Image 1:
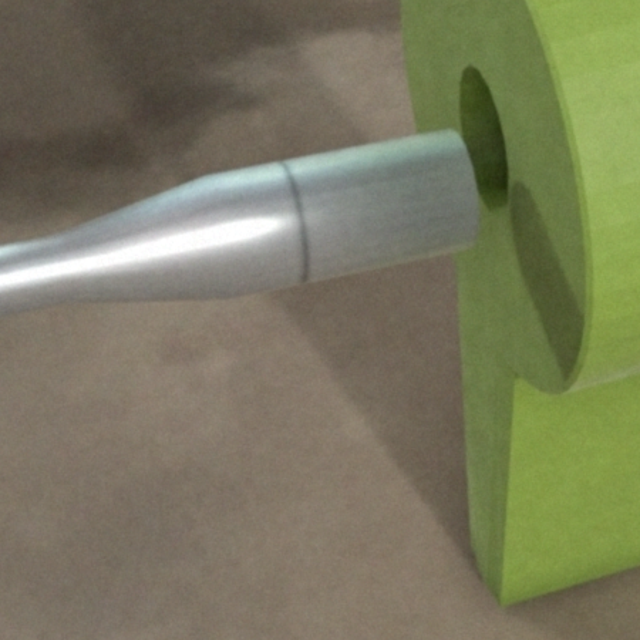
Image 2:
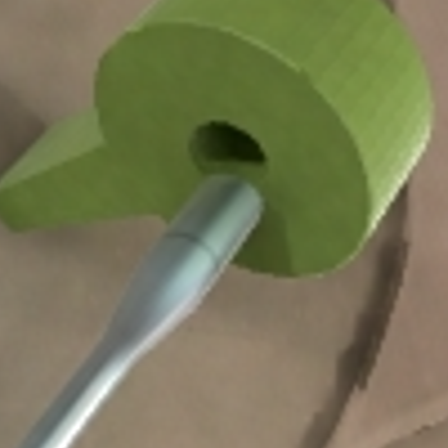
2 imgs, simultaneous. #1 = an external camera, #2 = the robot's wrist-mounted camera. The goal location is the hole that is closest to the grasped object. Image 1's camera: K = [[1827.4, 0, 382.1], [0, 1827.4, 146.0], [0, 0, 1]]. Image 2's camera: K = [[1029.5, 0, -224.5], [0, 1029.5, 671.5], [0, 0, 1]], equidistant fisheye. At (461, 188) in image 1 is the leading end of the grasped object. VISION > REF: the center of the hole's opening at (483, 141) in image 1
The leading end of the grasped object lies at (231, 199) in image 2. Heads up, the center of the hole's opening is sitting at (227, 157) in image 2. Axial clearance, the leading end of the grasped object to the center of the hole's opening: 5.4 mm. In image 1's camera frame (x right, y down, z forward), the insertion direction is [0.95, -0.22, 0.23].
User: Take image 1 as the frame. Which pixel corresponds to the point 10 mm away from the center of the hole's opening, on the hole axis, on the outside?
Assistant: (406, 159)

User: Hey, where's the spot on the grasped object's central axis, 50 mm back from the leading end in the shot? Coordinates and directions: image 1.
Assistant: (43, 282)

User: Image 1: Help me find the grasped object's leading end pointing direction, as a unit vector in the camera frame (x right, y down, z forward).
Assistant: [0.95, -0.21, 0.24]

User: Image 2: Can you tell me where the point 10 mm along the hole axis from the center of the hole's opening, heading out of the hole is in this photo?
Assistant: (204, 184)

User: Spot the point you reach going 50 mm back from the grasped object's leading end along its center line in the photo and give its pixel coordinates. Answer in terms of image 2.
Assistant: (105, 360)

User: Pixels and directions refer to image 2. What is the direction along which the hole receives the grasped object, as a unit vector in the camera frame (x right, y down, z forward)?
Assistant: [0.64, -0.77, 0.08]

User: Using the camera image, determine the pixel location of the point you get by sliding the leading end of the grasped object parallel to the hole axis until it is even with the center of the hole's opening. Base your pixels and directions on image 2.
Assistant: (243, 184)

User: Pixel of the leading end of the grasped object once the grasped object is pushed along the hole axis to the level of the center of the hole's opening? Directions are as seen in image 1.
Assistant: (503, 178)

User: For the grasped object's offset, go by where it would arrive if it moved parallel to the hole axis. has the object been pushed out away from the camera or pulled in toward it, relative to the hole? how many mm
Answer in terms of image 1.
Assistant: pulled in toward the camera, 4.8 mm

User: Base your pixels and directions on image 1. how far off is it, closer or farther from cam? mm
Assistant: closer, 4.8 mm

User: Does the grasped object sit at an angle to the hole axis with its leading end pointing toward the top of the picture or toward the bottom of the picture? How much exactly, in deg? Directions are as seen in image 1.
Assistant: Down, 0.9°

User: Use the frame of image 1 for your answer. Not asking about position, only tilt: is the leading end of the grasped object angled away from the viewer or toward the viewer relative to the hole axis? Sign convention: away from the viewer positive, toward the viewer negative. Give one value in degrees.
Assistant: 0.5

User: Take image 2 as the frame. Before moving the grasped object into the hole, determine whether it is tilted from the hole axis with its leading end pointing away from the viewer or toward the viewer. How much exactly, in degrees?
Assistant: Away, 1.0°

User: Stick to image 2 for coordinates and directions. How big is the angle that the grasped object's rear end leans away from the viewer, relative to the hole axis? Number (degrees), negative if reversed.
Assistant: -1.0
